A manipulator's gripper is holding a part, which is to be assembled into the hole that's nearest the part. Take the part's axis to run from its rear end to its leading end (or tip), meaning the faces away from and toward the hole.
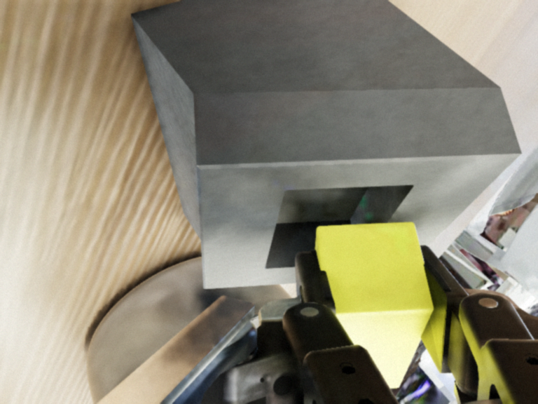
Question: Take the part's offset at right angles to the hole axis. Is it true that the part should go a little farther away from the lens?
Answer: No

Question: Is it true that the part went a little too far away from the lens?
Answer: Yes

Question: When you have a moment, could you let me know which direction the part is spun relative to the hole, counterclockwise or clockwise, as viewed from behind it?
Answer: Counterclockwise

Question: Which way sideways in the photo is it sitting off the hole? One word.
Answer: right

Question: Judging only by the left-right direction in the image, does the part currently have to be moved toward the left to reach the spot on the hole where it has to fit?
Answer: Yes

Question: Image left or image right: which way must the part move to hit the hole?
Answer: Image left

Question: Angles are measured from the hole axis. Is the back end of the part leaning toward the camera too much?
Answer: Yes

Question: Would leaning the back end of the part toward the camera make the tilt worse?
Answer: Yes
